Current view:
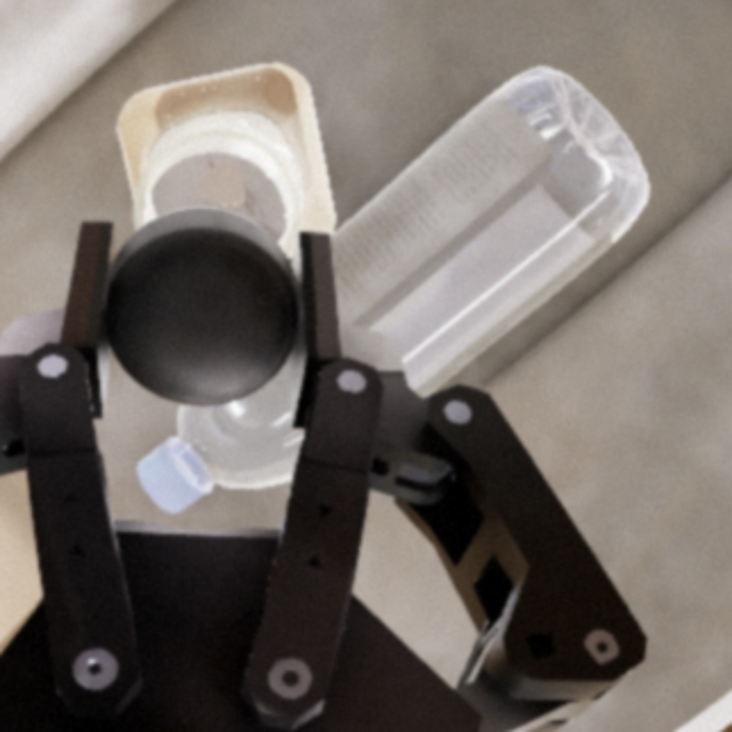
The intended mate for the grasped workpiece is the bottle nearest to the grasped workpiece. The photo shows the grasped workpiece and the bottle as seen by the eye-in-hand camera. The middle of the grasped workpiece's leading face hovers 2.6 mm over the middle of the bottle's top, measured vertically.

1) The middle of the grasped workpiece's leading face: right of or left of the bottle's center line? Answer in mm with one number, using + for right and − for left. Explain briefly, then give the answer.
Leading end at (201, 295), bottle at (215, 224)
Gap along the axis ≈ 2.6 mm
Pushed straight on, it lands at (202, 292)
Its miss has a component of 12.9 px left
Scale that way ≈ 4.68 px/mm
Offset = 12.9 / 4.68 = 2.8 mm
=> -2.8

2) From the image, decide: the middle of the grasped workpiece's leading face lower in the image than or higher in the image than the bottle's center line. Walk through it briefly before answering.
Leading end at (201, 295), bottle at (215, 224)
Gap along the axis ≈ 2.6 mm
Pushed straight on, it lands at (202, 292)
Its miss has a component of 67.7 px down in the image
Scale that way ≈ 4.57 px/mm
Offset = 67.7 / 4.57 = 14.8 mm
=> Lower

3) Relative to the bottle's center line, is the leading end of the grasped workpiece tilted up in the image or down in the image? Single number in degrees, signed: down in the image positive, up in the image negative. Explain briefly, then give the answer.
Leading end at (201, 295)
10 mm back along its center line: (201, 313)
If it were straight, that would be at (199, 308)
The difference has a component of 4.8 px down in the image
At about 4.77 px/mm, that's 4.8 / 4.77 = 1.0 mm
Its tail end leans asin(1.0 / 10) = 6° that way, so its leading end points up in the image
=> -6
